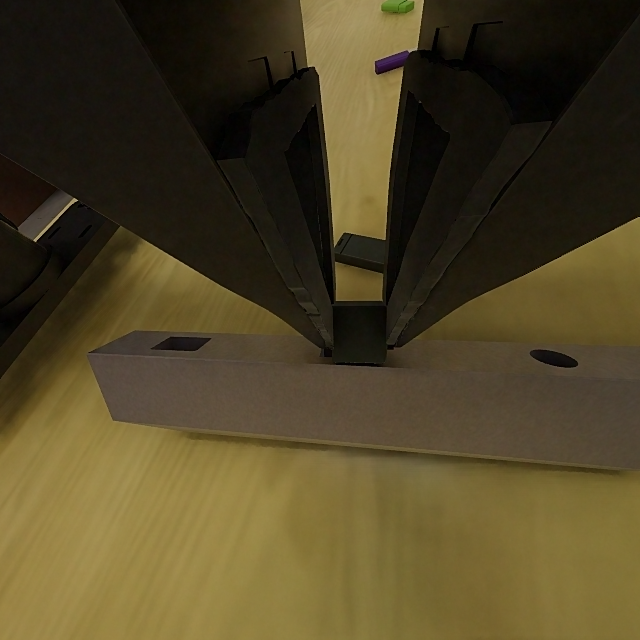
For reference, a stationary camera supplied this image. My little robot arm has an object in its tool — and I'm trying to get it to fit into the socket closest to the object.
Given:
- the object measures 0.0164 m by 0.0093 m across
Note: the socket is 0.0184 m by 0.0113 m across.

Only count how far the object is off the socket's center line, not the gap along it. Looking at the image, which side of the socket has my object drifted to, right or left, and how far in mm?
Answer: Right, 4 mm
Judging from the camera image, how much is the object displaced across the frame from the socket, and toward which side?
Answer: 4 mm toward the right
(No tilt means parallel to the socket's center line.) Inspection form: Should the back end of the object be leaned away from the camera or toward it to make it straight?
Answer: The back end should be leaned 6.0° toward the camera.
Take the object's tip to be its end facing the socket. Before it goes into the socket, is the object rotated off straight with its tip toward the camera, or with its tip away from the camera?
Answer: It's rotated with its tip toward the camera.
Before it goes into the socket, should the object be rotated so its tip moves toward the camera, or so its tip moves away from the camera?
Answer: It should be rotated so its tip moves away from the camera.
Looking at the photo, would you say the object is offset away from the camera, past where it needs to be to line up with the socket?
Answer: No
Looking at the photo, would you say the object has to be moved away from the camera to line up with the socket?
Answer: Yes
